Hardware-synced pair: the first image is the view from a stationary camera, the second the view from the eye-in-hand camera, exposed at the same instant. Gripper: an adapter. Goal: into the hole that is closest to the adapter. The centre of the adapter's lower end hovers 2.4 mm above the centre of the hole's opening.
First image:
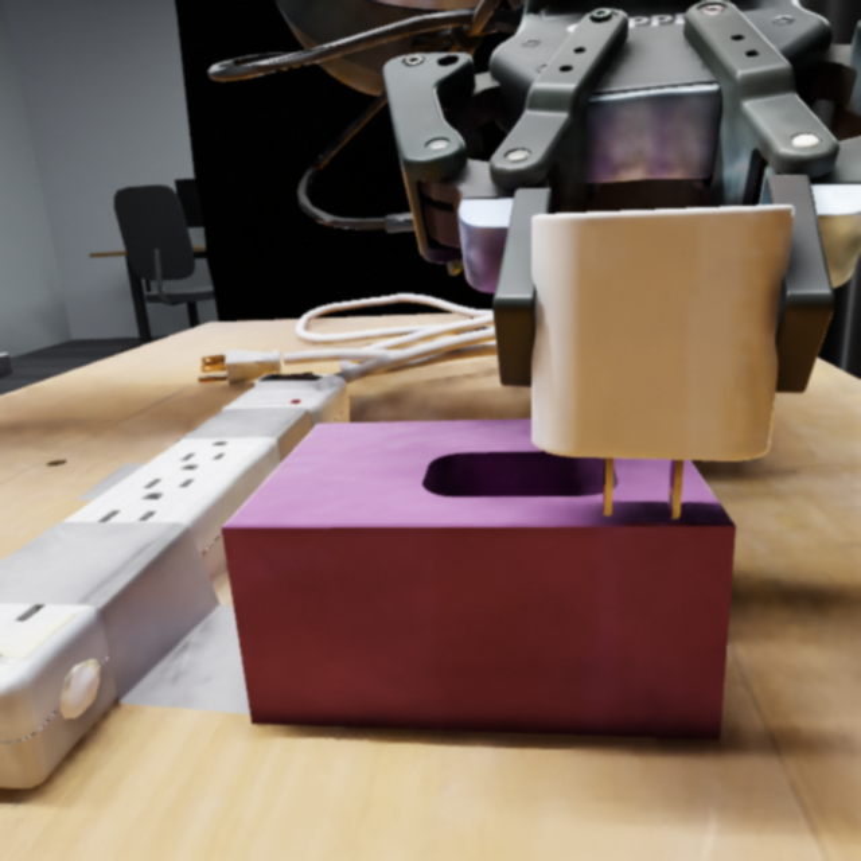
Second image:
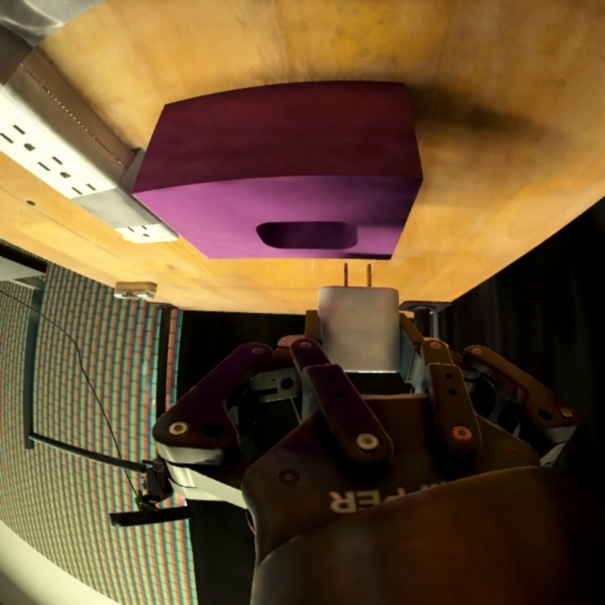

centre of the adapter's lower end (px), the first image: (640, 513)
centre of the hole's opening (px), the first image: (518, 472)
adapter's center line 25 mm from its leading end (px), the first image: (646, 391)
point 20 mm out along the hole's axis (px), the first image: (517, 392)
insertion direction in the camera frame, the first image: [0.06, 0.96, 0.29]
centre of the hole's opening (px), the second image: (308, 236)
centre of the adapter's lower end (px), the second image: (357, 264)
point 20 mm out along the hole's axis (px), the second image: (305, 278)
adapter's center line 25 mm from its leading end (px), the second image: (357, 309)
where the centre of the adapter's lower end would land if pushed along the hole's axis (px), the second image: (357, 259)
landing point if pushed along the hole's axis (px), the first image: (639, 524)
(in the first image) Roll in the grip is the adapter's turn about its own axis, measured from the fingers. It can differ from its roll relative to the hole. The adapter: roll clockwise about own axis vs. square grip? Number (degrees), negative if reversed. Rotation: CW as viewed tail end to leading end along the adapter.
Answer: -3
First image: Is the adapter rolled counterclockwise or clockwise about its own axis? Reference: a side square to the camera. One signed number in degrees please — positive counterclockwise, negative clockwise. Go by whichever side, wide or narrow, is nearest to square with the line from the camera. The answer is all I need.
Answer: 5
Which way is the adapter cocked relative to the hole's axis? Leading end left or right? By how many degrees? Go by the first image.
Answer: 1 deg left
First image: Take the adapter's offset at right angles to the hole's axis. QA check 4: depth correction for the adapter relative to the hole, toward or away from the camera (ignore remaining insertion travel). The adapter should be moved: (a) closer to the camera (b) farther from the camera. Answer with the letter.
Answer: b
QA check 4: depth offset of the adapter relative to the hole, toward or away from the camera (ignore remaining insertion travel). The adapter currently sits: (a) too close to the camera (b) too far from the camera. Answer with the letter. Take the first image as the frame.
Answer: a
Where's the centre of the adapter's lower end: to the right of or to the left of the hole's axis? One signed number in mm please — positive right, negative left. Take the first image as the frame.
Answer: 26
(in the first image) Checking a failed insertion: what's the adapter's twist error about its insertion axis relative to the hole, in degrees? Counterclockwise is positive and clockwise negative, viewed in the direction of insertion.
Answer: -5°
